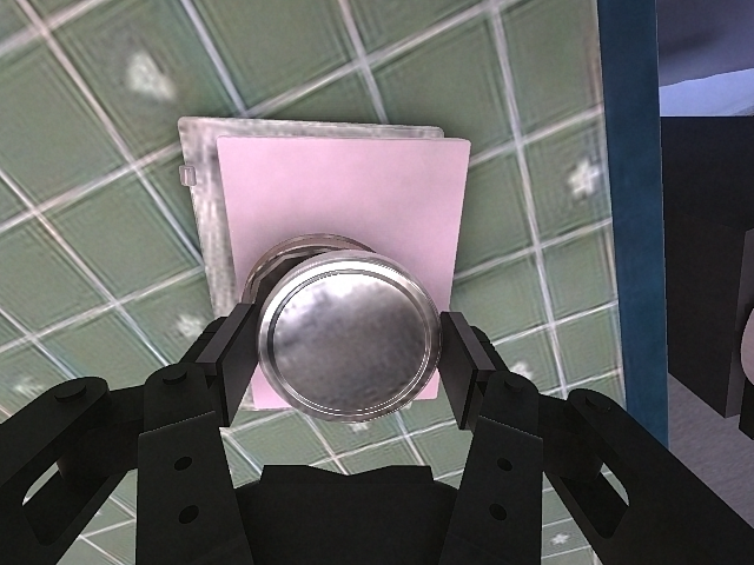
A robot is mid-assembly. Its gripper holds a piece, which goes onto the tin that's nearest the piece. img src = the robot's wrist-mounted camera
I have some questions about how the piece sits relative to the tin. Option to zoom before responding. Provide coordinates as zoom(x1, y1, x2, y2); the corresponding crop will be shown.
zoom(160, 80, 560, 480)
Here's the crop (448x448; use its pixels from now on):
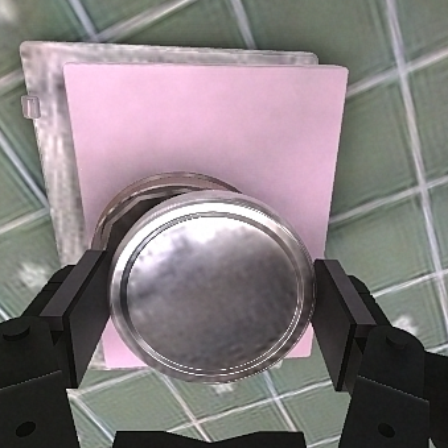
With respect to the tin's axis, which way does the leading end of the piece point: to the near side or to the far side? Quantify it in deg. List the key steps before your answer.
If it were straight, the piece would be seen about 35° from end-on
It's seen about 26° from end-on
Its back end leans 35 - 26 = 9° to the near side, so its leading end points to the far side
So: 9° to the far side
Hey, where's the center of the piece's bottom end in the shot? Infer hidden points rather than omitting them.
(213, 286)
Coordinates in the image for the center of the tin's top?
(182, 268)
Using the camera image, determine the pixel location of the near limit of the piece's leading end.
(224, 190)
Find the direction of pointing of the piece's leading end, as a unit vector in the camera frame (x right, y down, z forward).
[-0.06, -0.30, 0.95]
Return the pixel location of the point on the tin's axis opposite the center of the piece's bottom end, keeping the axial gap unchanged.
(180, 282)
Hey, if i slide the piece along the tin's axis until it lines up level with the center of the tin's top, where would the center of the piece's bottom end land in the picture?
(214, 272)
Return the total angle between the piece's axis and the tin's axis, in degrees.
9
